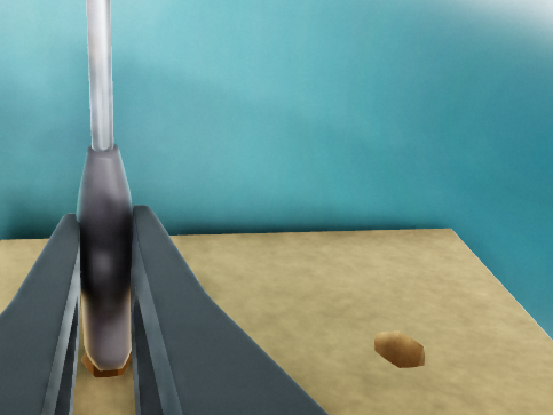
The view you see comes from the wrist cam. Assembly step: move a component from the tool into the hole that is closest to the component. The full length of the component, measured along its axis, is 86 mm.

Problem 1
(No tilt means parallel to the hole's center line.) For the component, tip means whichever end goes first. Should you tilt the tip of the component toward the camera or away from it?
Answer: toward
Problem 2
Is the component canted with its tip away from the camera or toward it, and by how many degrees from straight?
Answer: Tip away from the camera, 5°
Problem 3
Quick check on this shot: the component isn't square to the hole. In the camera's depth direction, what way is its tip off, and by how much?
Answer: Away from the camera, 5°
